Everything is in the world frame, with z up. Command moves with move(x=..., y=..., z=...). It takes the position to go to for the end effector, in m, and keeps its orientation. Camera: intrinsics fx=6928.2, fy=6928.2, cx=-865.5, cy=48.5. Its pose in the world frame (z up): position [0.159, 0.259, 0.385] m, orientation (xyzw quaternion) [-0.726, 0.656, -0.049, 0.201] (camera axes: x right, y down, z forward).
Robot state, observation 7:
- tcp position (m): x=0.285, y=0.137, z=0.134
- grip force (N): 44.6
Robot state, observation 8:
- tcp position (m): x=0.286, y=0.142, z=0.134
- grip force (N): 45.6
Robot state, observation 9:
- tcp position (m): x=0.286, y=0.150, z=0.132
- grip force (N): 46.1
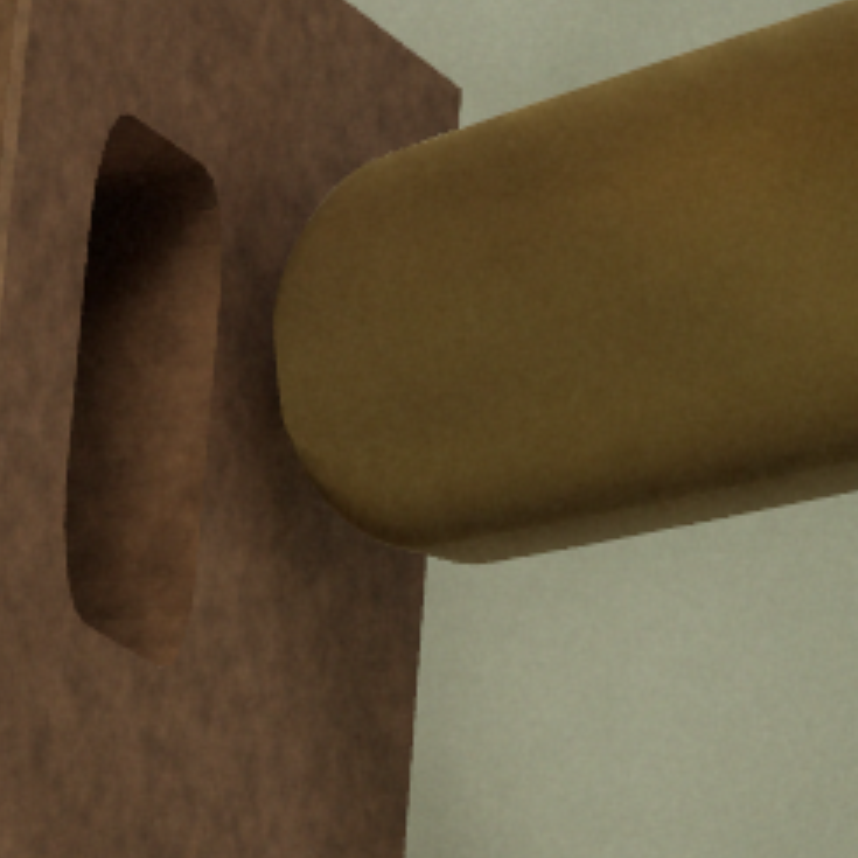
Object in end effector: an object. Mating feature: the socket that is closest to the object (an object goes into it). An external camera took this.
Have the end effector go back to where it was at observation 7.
move(x=0.285, y=0.137, z=0.134)
